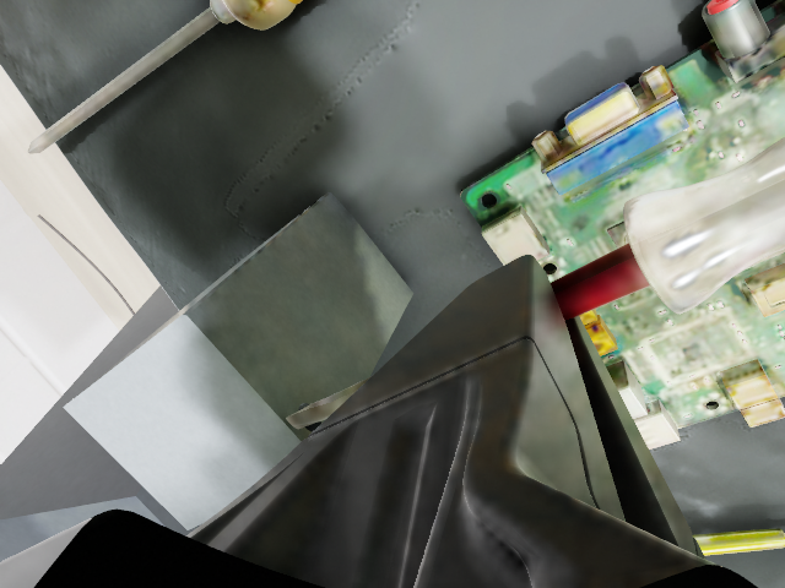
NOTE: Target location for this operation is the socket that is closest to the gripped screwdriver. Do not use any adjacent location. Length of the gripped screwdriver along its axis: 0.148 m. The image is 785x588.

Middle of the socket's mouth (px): (310, 417)
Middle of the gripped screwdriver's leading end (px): (291, 423)
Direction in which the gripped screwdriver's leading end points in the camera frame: [-0.75, 0.41, 0.52]

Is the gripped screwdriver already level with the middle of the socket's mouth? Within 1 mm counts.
Yes
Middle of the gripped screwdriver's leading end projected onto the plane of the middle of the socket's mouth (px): (289, 424)
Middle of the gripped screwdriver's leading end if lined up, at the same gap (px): (312, 416)

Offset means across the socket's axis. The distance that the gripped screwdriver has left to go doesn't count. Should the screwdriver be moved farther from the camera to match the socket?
Yes

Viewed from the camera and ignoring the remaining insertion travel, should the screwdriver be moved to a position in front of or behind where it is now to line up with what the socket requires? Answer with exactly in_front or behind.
behind

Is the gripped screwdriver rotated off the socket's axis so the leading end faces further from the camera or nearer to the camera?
Further

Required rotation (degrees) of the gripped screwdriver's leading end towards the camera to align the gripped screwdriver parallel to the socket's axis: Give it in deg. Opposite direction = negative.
2
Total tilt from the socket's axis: 4 deg
